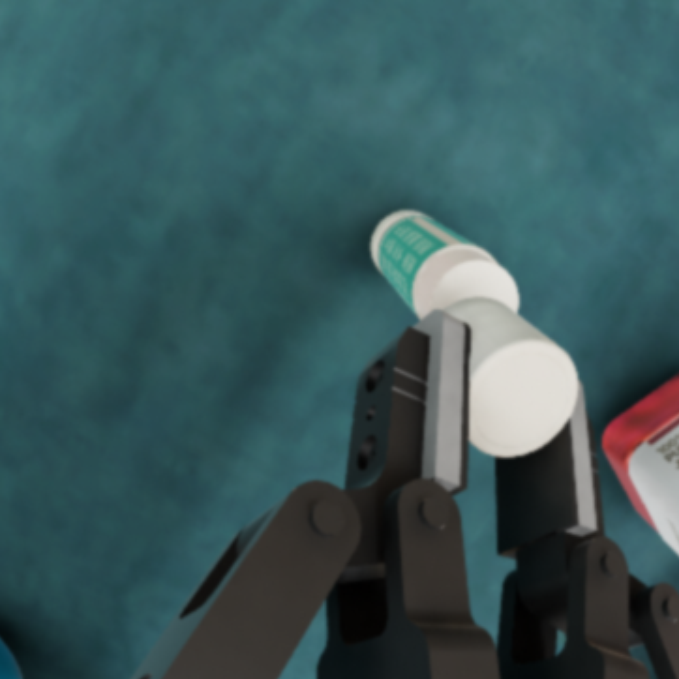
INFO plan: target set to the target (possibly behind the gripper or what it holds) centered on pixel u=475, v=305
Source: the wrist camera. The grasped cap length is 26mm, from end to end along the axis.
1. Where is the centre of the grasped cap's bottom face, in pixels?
(471, 350)

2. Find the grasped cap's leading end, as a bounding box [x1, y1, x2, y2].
[417, 296, 522, 401]

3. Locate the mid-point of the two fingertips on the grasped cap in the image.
(484, 391)

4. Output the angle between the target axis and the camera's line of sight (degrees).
22°

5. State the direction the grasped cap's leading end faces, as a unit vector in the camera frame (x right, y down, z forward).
[-0.42, -0.42, 0.81]

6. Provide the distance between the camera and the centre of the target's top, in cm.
16.7 cm

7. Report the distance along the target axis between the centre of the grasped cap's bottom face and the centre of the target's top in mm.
12 mm

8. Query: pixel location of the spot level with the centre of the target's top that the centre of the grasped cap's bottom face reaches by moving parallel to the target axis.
(456, 334)

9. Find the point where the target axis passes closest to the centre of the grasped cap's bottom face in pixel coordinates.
(491, 319)

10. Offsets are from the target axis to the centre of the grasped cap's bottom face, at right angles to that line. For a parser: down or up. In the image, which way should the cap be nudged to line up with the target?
up

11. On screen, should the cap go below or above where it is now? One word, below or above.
above

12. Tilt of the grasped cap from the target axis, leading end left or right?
Left

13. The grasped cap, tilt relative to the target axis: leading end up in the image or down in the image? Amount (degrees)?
Up, 5°

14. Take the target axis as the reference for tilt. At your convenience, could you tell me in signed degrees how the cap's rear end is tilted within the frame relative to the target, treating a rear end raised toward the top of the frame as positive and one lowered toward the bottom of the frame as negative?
-5°
